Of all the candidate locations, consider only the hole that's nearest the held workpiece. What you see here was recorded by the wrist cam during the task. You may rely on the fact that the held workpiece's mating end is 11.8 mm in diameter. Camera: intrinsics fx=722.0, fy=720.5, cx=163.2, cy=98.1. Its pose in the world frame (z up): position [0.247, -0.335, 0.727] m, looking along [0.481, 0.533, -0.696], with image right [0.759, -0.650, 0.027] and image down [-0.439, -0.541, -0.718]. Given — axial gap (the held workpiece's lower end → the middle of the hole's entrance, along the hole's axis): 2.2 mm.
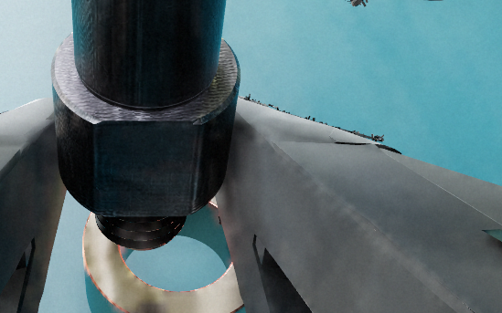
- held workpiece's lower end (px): [138, 218]
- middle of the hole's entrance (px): [177, 239]
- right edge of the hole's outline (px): [236, 241]
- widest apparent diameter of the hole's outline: 116 px
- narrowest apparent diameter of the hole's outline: 97 px
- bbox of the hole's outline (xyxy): [118, 192, 234, 291]
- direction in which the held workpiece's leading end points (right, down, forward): [-0.05, 0.73, 0.68]
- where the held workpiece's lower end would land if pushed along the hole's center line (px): [138, 228]
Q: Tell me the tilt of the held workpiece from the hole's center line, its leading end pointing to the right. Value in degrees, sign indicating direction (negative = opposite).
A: -1
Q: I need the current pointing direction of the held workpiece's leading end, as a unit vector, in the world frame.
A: [-0.03, 0.00, -1.00]
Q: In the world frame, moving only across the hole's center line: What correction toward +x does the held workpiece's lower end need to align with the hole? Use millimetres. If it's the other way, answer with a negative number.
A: 2.8
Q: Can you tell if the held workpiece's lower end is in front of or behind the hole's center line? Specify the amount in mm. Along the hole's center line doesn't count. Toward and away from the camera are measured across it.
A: behind, 1.5 mm
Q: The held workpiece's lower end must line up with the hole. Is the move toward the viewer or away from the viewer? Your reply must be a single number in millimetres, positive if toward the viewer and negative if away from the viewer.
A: 1.5
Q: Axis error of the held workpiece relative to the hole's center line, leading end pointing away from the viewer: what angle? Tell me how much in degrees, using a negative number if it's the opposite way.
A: -1
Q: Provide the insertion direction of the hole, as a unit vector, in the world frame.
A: [0.00, 0.00, -1.00]
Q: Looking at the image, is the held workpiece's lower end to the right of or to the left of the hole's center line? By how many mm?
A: left, 5.2 mm
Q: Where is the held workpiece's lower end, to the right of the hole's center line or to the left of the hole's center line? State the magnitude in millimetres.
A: left, 5.2 mm
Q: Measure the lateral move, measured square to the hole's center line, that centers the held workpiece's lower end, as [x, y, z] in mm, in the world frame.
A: [2.8, -4.6, 0.0]
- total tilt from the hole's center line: 1°
